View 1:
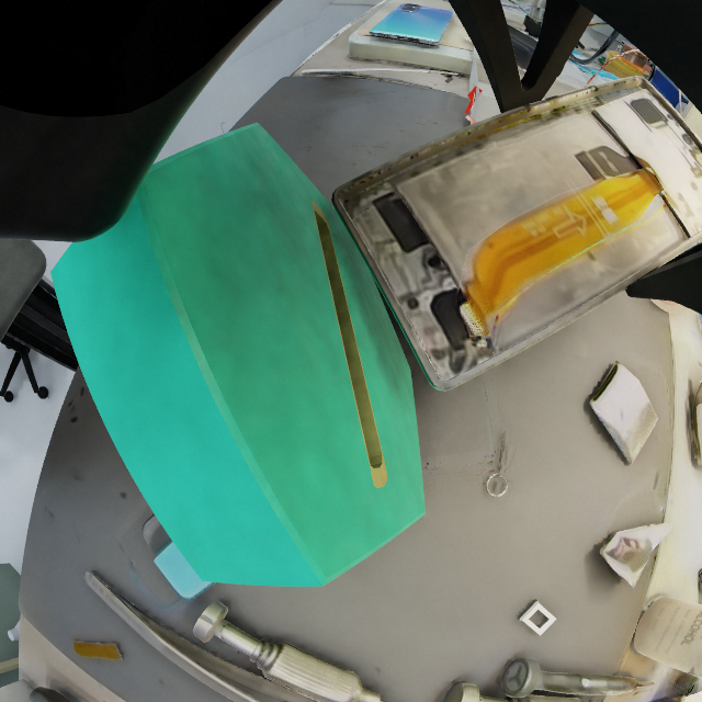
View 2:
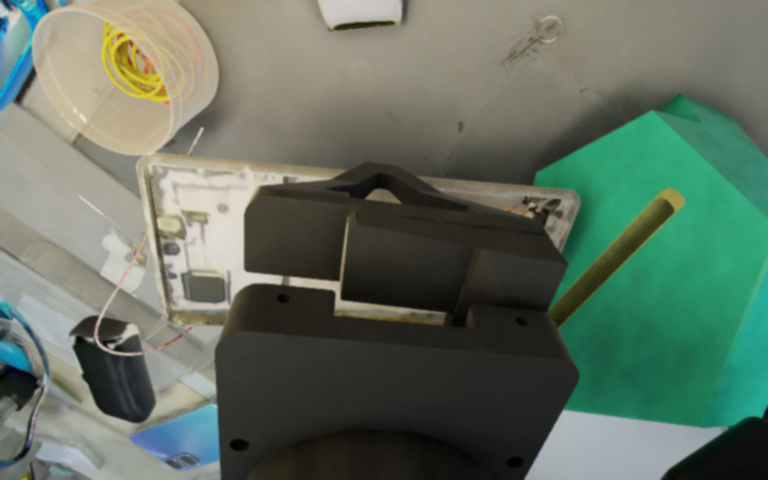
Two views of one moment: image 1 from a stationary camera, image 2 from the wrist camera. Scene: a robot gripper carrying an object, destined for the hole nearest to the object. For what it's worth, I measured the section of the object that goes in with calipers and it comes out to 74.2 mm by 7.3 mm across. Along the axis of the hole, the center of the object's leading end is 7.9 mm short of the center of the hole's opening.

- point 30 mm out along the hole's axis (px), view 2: [540, 265]
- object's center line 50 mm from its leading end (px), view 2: [440, 262]
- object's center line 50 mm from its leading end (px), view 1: [515, 216]
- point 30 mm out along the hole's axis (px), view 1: [454, 278]
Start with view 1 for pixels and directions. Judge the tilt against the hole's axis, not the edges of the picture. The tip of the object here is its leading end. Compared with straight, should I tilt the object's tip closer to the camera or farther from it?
Farther from the camera.
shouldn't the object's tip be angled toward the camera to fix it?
no
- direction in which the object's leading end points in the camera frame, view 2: [0.99, 0.06, 0.15]
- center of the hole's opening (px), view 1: [345, 321]
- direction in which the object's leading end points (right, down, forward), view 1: [-0.88, 0.46, 0.15]
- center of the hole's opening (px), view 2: [600, 271]
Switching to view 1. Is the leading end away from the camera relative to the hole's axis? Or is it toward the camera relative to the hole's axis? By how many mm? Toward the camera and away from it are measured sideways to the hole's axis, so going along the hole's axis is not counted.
away, 17.3 mm
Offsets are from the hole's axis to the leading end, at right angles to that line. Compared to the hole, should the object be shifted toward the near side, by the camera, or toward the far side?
Toward the near side, 17.3 mm.
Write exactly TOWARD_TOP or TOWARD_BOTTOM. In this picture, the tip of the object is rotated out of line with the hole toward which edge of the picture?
TOWARD_BOTTOM
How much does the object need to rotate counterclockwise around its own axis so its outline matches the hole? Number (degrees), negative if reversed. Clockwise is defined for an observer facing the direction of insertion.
-13
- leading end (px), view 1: [377, 285]
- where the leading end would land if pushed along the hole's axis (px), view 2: [566, 269]
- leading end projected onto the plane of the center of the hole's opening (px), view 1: [353, 295]
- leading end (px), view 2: [552, 268]
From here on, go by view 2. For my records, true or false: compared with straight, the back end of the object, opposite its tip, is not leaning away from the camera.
False
